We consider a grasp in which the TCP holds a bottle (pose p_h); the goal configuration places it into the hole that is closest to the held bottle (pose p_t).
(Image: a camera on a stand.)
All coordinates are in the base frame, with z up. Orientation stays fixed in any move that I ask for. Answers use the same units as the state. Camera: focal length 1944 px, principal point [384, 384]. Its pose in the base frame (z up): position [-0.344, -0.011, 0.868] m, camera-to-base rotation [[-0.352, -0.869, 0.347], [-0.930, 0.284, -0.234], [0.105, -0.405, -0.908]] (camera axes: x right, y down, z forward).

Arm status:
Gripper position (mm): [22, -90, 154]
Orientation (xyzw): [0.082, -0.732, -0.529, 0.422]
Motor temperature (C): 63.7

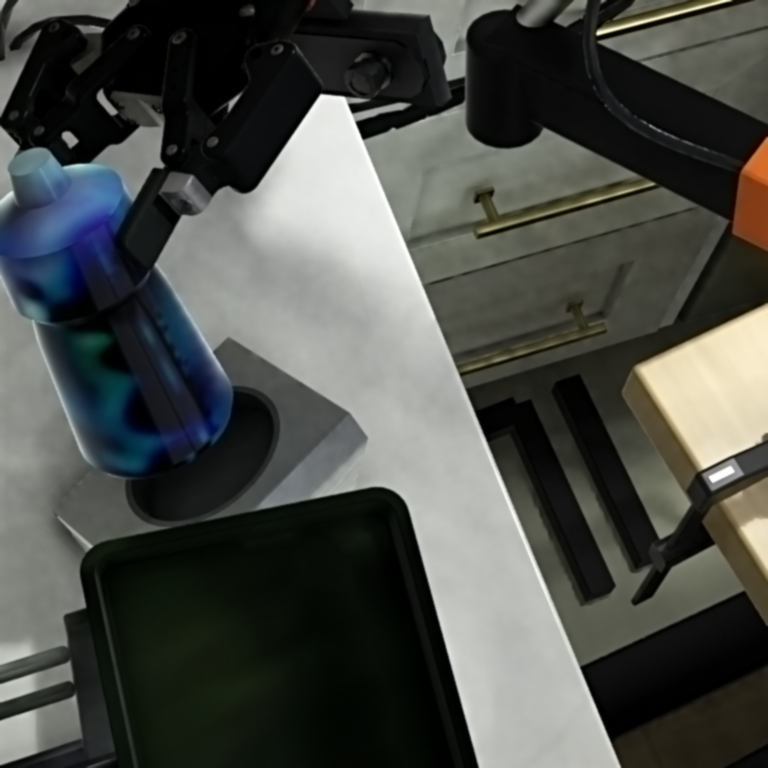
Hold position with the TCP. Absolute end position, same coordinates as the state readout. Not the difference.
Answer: [22, -90, 154]
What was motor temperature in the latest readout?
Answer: 63.7 C
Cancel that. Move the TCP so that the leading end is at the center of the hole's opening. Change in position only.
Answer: [-15, -15, -12]
